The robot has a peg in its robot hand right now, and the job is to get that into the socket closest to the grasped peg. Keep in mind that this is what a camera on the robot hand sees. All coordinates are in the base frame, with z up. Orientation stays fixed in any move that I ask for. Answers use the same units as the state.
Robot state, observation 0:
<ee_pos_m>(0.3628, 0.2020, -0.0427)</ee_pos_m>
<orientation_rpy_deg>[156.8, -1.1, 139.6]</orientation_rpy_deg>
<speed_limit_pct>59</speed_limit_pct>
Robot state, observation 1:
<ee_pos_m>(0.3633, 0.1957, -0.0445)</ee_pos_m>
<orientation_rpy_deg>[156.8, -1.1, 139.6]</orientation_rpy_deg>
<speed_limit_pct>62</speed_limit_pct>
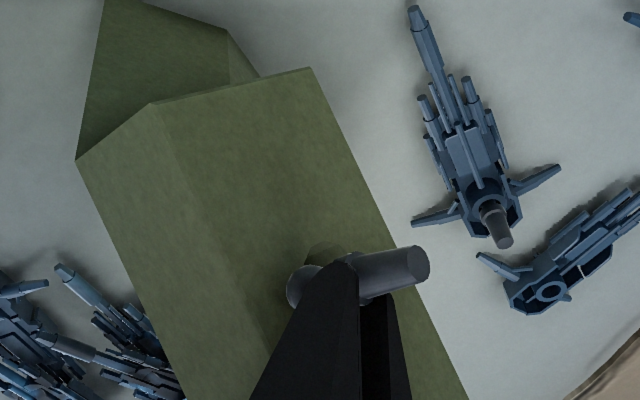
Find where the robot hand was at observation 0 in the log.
(0.3628, 0.2020, -0.0427)
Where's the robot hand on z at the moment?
-0.0445
